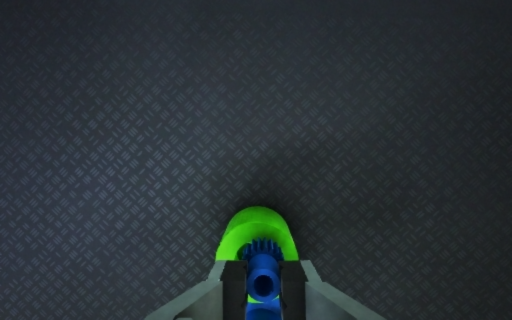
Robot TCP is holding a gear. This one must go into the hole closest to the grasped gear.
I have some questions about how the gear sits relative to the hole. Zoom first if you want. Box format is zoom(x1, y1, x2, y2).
zoom(170, 190, 300, 320)
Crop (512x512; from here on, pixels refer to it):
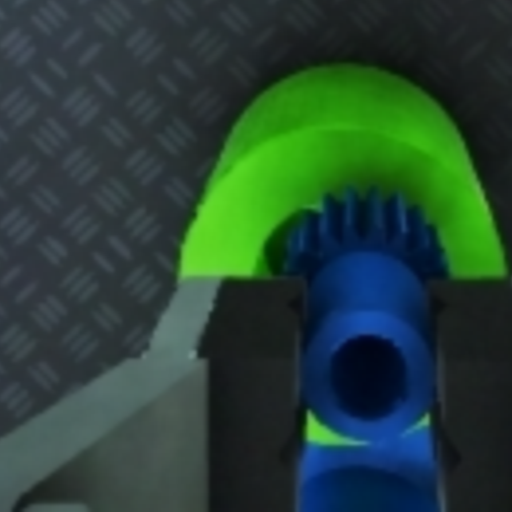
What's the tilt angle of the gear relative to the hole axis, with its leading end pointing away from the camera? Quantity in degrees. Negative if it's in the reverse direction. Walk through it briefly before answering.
If it were straight, the gear would be seen about 32° from end-on
It's seen about 31° from end-on
Its rear end leans 32 - 31 = 1° closer to the camera, so its leading end points farther from the camera
=> 1
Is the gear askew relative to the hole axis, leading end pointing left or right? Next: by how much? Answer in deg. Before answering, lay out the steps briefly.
Leading end at (365,263)
20 mm back along its center line: (367,374)
If it were straight, that would be at (367,376)
The difference has a component of 0.6 px right
At about 9.3 px/mm, that's 0.6 / 9.3 = 0.1 mm
Its rear end leans asin(0.1 / 20) = 0° that way
=> 0°
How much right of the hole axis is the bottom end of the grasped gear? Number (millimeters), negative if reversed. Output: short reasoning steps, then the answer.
Leading end at (365,263), hole at (341,288)
Gap along the axis ≈ 6.4 mm
Pushed straight in, it lands at (364,236)
Its miss has a component of 22.1 px right
Scale that way ≈ 6.78 px/mm
Offset = 22.1 / 6.78 = 3.3 mm
=> 3.3
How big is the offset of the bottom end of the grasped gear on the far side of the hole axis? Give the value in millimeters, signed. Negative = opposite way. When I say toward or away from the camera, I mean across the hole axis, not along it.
-7.8
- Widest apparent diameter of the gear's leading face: 162 px
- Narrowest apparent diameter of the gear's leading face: 157 px
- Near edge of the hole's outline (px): (342,199)
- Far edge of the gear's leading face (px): (364,342)
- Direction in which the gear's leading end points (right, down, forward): [0.02, -0.03, 1.00]
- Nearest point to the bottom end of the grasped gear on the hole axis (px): (340,318)
